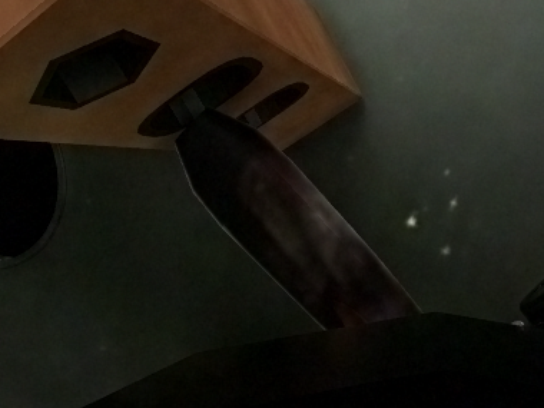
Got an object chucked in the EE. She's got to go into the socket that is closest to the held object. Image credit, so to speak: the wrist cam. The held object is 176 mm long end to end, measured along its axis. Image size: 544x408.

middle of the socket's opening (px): [201, 99]
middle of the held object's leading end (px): [192, 123]
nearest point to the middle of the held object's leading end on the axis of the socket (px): [206, 108]
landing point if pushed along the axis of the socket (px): [186, 115]

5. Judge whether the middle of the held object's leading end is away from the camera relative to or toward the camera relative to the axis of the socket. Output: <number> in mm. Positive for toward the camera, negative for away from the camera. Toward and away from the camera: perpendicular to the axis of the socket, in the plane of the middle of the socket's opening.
-4.6

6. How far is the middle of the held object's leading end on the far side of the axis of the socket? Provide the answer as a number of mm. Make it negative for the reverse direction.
4.6

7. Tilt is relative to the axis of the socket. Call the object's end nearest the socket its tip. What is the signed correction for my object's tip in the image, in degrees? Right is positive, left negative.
11°

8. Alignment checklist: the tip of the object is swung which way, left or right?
left

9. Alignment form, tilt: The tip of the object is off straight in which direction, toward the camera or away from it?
The tip is off straight by 8° toward the camera.

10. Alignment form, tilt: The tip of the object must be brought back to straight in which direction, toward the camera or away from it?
The tip must be brought back 8° away from the camera.
